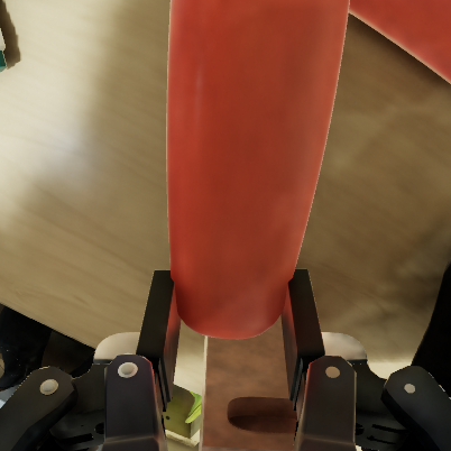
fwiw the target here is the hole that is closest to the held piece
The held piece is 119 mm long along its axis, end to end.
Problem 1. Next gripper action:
Swing the held piece's tail end 4° away from the camera, pivoting on its leading end. Move the held piece 23.0 mm right and 7.1 mm towards the camera. Then slide it straight in.

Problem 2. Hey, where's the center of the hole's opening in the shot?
(274, 414)

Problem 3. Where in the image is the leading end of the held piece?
(225, 331)

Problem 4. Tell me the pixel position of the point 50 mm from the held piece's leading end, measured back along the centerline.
(241, 193)

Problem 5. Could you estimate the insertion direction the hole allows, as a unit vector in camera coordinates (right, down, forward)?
[-0.09, 0.83, 0.54]

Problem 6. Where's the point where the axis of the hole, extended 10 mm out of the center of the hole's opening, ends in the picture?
(279, 395)

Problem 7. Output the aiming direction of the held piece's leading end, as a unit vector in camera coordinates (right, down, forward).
[-0.06, 0.80, 0.60]

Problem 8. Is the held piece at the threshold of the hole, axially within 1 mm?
no

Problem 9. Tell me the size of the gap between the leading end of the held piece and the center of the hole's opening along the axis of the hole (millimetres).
27.9 mm

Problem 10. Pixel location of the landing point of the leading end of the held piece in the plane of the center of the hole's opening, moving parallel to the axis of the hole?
(216, 389)
